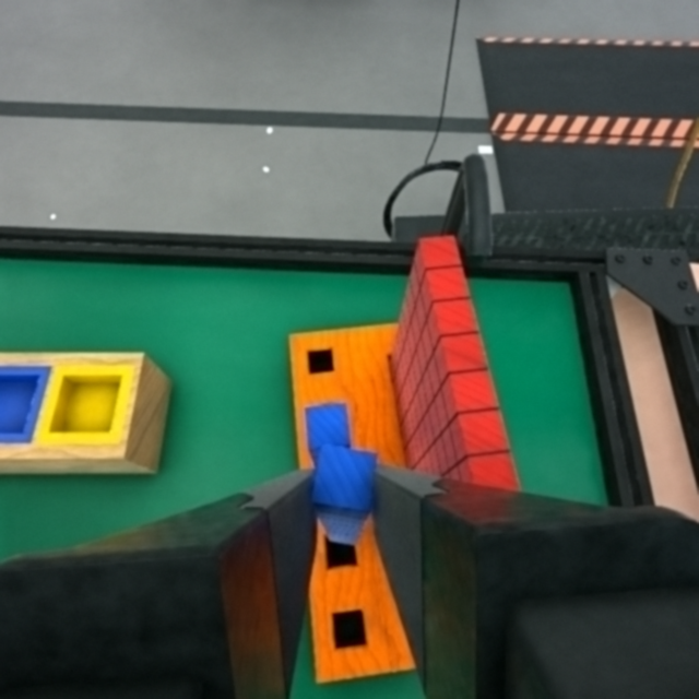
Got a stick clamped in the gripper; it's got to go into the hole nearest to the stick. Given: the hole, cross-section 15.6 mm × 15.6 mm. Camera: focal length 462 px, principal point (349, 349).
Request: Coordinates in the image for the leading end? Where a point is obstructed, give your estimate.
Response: (345, 528)
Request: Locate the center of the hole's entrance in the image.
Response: (340, 549)
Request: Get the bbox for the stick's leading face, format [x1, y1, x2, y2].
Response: [329, 511, 360, 545]
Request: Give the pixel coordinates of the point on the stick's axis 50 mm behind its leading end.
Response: (345, 517)
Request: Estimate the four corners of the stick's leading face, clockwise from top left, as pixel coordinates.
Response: (333, 511), (360, 516), (356, 545), (329, 540)
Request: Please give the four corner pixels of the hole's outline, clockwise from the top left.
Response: (323, 535), (354, 531), (358, 564), (327, 569)
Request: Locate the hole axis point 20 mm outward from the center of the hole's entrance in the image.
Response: (340, 549)
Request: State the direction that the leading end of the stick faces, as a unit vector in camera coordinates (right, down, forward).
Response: [-0.01, 0.44, 0.90]
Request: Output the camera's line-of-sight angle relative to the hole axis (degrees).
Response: 1 deg
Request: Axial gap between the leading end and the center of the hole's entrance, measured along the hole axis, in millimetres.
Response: Hard to tell when looking along the axis: probably 0 to 26 mm. A look from the side would help.
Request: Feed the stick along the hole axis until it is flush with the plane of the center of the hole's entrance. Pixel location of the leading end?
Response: (345, 529)
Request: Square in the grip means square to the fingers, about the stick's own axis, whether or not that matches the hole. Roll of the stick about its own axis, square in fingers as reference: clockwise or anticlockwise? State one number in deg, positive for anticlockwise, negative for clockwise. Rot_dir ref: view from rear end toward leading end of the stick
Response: -13
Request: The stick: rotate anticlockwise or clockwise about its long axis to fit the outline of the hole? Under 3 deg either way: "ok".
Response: Anticlockwise
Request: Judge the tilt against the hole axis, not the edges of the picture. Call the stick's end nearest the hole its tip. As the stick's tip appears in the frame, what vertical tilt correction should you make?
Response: Tip tilted up
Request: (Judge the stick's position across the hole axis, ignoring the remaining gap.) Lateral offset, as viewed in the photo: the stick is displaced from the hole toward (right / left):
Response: Right
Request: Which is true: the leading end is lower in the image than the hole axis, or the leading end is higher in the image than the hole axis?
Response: Higher
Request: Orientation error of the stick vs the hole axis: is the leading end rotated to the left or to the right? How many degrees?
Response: 0 deg
